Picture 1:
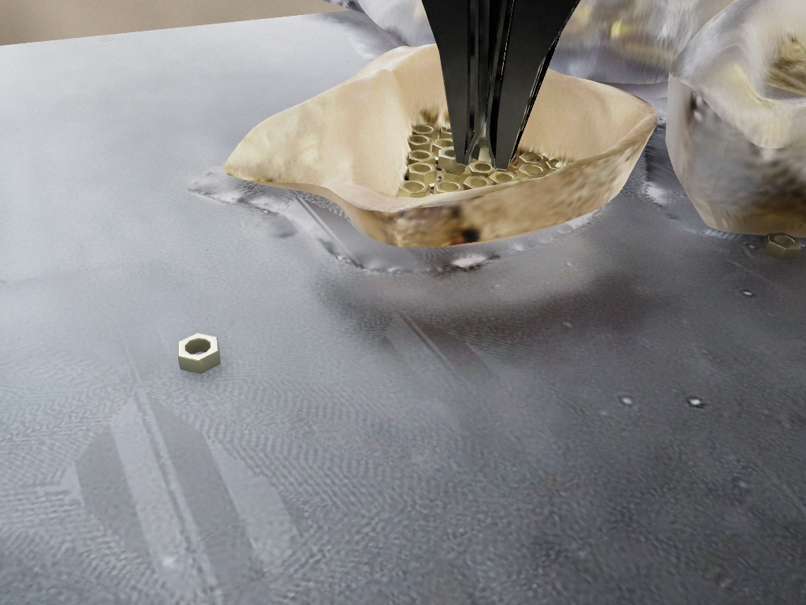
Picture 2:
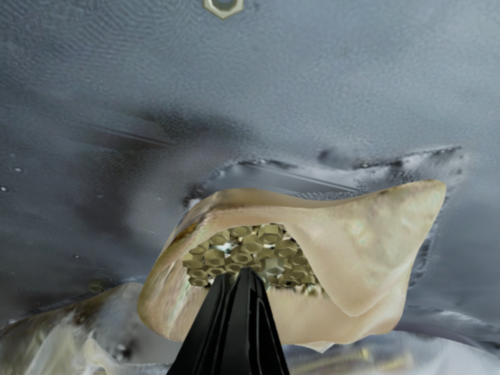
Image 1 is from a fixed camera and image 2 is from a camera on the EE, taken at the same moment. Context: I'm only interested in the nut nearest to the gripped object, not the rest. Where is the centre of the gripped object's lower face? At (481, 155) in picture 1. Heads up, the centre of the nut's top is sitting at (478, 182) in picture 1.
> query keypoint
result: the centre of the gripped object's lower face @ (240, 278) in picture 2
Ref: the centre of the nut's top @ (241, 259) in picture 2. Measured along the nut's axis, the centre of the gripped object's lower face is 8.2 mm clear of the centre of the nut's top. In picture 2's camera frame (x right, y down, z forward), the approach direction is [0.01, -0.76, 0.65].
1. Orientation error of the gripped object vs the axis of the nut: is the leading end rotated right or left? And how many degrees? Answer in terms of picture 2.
0 degrees

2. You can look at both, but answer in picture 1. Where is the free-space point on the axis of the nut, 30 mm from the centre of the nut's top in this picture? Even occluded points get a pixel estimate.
(490, 76)

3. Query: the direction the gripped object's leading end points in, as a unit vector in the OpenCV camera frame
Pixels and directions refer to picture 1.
[-0.09, 0.83, 0.55]

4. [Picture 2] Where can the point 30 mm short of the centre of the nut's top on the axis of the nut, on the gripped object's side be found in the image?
(239, 338)

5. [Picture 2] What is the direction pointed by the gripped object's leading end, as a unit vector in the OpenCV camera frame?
[0.02, -0.80, 0.60]

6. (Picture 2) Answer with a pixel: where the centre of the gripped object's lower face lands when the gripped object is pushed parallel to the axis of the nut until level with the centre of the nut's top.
(241, 258)

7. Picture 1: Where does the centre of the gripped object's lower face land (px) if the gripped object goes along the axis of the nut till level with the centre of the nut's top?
(478, 182)
